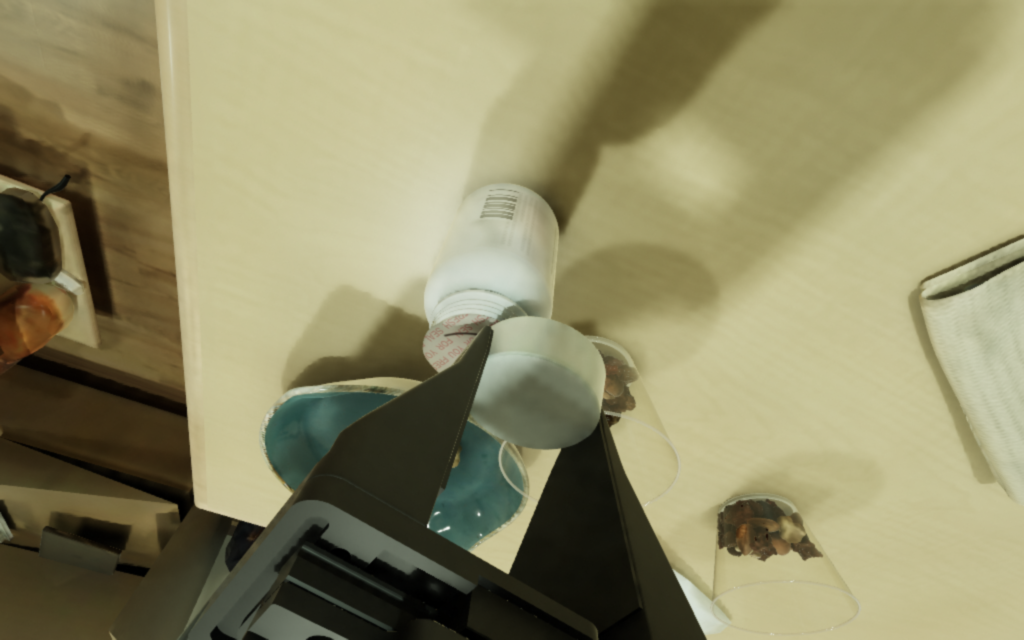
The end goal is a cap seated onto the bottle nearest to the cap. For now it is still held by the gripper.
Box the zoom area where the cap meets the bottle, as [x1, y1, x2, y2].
[370, 210, 750, 590]
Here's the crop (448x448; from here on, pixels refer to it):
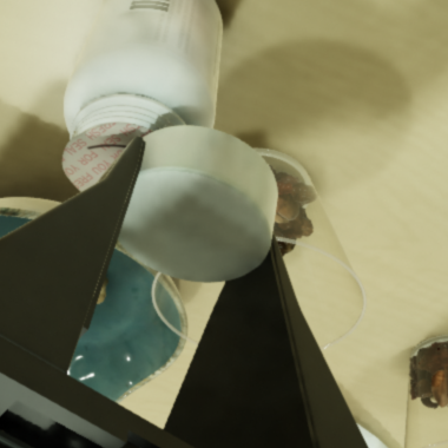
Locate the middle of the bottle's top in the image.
x=124, y=172
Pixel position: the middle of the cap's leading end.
x=199, y=186
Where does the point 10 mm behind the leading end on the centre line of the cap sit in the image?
x=191, y=211
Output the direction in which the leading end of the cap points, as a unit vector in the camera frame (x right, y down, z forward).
[0.24, -0.62, 0.75]
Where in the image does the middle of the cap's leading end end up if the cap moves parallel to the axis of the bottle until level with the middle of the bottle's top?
x=200, y=172
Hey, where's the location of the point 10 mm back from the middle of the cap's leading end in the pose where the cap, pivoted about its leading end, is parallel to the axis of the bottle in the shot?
x=196, y=212
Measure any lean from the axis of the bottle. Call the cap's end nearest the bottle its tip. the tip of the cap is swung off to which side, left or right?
right
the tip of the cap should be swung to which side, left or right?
left
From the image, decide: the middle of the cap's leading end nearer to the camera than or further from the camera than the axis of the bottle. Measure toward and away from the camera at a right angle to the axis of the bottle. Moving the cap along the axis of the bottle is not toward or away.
Nearer
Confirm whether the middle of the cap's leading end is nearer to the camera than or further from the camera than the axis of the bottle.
Nearer
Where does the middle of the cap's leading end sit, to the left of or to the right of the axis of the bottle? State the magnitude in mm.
22.0 mm right
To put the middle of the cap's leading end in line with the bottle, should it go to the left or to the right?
Left
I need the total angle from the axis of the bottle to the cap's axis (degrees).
7
